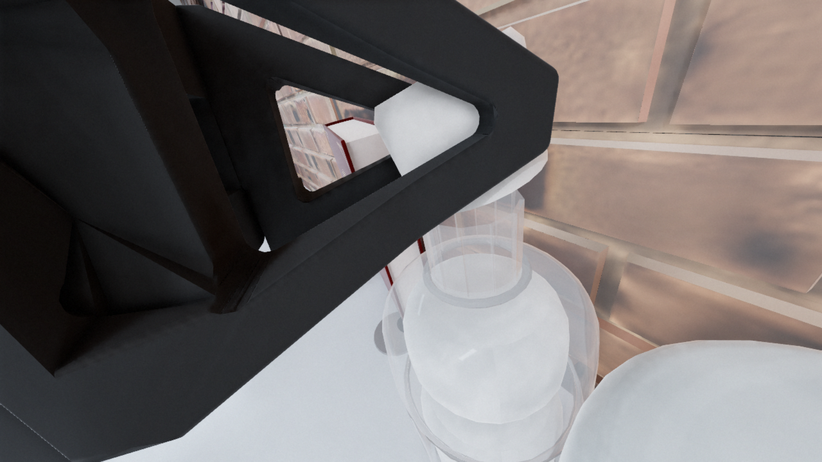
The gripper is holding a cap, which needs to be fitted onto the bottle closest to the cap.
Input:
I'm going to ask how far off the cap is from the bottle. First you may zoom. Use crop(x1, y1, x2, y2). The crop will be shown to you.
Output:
crop(370, 10, 630, 270)
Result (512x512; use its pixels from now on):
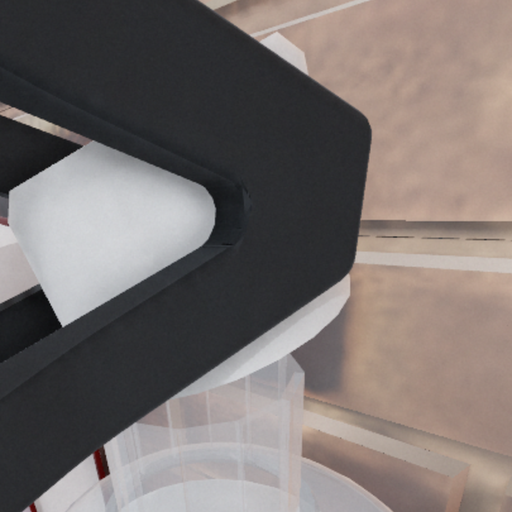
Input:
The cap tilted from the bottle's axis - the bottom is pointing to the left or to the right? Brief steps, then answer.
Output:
Bottom at x=207, y=328
20 mm back along its center line: x=155, y=194
If it were straight, that would be at x=196, y=179
The difference has a component of 42.5 px to the left
At about 8.09 px/mm, that's 42.5 / 8.09 = 5.3 mm
Its top leans asin(5.3 / 20) = 15° that way, so its bottom points to the right
So: Right
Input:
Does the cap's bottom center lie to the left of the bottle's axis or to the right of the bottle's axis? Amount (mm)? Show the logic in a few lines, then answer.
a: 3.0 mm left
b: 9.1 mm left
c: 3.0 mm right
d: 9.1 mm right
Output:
Bottom at x=207, y=328, bottle at x=191, y=377
Gap along the axis ≈ 8.1 mm
Pushed straight on, it lands at x=211, y=377
Its miss has a component of 19.5 px to the right
Scale that way ≈ 6.53 px/mm
Offset = 19.5 / 6.53 = 3.0 mm
So: c
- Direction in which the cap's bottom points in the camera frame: [0.46, 0.77, 0.45]
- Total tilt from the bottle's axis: 15 deg
